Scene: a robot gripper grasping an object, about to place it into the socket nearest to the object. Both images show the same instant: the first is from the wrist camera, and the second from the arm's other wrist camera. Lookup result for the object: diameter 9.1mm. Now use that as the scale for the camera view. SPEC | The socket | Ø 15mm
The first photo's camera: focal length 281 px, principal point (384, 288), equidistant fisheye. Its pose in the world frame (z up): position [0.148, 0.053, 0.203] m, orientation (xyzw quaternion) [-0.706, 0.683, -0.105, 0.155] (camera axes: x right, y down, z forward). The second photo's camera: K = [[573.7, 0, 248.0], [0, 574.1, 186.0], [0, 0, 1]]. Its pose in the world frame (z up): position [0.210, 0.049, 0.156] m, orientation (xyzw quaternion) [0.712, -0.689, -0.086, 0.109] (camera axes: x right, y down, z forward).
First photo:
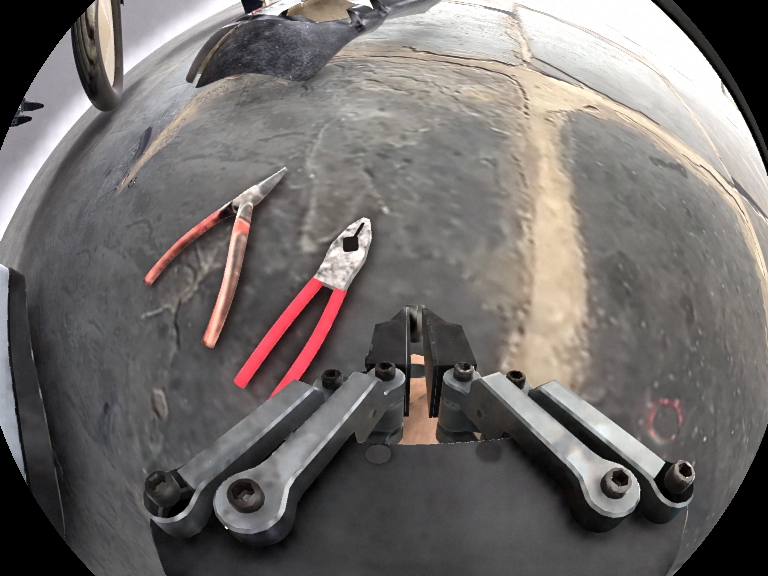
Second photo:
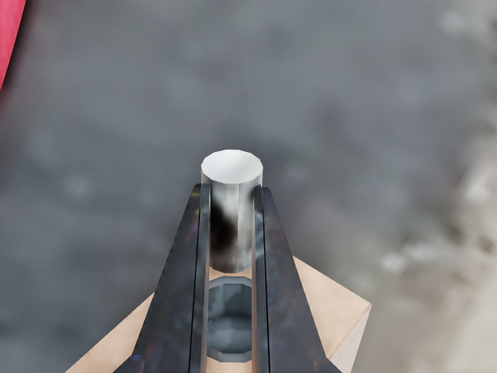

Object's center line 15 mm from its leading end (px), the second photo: (231, 180)
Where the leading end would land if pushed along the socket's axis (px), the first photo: (413, 368)
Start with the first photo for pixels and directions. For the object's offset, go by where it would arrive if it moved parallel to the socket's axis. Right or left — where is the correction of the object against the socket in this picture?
Right
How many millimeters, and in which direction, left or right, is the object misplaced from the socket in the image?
1 mm, left
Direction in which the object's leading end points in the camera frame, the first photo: [0.00, 1.00, -0.02]
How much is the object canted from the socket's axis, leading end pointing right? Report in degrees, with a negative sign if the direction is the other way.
0
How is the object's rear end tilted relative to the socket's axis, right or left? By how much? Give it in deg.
0 degrees
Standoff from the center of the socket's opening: 15 mm
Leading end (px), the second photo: (230, 254)
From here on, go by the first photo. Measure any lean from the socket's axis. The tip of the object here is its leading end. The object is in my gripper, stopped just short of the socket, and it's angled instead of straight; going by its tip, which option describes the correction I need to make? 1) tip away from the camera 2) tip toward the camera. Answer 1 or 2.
1
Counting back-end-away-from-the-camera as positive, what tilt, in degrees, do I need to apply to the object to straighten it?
-9 degrees
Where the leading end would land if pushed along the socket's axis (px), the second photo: (230, 304)
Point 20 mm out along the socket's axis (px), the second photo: (234, 245)
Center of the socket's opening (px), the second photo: (233, 316)
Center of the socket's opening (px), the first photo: (415, 370)
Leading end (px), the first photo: (414, 341)
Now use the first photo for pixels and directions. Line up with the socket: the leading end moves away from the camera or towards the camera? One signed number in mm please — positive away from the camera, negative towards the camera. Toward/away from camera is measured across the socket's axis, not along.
-3
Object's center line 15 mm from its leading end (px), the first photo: (415, 310)
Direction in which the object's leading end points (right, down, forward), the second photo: [-0.03, 0.81, 0.59]
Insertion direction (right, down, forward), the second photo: [-0.03, 0.71, 0.70]
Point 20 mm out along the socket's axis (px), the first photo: (416, 332)
